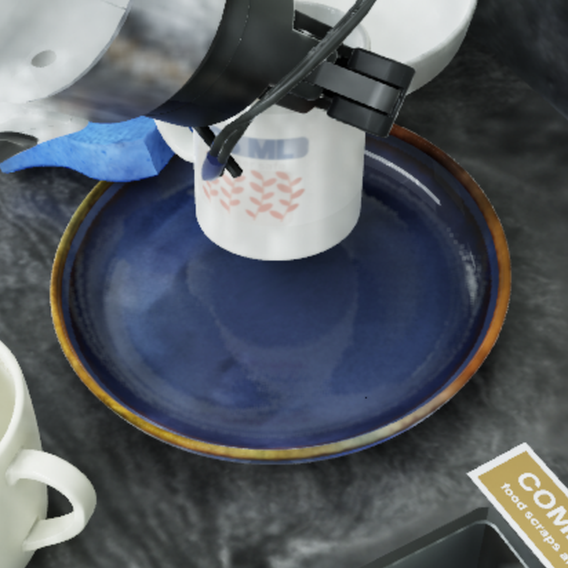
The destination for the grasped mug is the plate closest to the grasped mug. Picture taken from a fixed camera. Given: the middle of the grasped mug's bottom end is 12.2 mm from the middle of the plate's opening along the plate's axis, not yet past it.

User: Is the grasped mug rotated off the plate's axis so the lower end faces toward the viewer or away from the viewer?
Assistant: toward
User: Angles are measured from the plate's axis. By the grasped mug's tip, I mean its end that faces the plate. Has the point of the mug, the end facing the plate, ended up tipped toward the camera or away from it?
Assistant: Toward the camera
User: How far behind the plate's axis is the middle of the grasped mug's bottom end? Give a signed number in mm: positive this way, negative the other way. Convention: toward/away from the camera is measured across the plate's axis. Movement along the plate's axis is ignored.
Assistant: 26.4
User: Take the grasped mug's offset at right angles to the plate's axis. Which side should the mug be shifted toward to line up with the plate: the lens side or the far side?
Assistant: the lens side
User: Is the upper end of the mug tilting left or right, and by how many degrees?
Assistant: Right, 3 degrees
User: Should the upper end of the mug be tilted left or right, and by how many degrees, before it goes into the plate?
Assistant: Left, 3 degrees
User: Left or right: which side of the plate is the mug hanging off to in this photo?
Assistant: right
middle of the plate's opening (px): (272, 266)
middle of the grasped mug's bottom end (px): (277, 210)
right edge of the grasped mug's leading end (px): (359, 207)
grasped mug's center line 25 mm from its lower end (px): (277, 170)
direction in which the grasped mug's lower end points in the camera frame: [0.12, 0.70, 0.70]
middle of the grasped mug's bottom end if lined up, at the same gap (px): (271, 250)
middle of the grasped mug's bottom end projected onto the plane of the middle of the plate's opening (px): (278, 226)
